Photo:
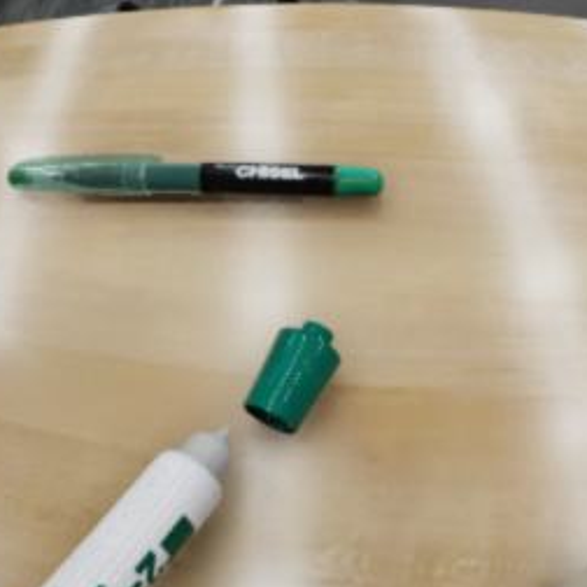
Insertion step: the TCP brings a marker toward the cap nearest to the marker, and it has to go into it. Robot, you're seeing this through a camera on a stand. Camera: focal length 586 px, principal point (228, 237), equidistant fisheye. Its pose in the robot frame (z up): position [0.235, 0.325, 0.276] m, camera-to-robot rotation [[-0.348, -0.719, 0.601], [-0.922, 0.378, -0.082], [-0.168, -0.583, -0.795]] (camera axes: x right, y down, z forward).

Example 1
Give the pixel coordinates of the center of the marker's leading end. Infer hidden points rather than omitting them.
(228, 428)
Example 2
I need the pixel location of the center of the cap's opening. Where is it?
(269, 419)
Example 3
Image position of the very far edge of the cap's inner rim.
(265, 424)
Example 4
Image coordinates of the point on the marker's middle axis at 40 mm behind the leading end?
(126, 553)
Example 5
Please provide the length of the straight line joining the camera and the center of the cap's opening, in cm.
14.5 cm
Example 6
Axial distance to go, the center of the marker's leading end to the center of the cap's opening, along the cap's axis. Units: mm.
6.7 mm
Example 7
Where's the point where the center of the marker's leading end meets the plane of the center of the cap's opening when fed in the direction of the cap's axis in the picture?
(241, 405)
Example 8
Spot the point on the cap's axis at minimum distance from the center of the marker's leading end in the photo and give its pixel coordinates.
(255, 442)
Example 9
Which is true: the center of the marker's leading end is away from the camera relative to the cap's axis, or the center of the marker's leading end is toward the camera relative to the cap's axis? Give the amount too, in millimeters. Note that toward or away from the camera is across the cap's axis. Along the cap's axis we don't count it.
Unclear from this view: probably between 6.0 mm toward and 5.0 mm away. I'd look again from closer, or from another side.
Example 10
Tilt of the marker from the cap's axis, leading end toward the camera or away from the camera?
away
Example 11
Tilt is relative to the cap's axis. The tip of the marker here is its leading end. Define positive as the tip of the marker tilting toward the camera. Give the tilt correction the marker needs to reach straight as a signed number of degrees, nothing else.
17
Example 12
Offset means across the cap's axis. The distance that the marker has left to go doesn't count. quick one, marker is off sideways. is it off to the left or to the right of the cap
to the left
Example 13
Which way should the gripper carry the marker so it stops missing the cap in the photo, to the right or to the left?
It should carry it to the right.
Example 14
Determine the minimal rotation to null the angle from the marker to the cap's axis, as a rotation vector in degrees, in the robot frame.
[-14, -11, 1]
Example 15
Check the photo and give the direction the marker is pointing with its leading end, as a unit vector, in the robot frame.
[0.59, -0.75, -0.31]
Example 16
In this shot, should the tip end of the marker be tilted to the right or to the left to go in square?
It should be tilted to the left.
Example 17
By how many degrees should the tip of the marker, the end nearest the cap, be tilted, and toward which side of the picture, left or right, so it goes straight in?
5° to the left
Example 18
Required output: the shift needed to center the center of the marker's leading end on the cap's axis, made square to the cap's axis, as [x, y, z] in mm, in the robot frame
[-6.1, -4.8, -0.3]
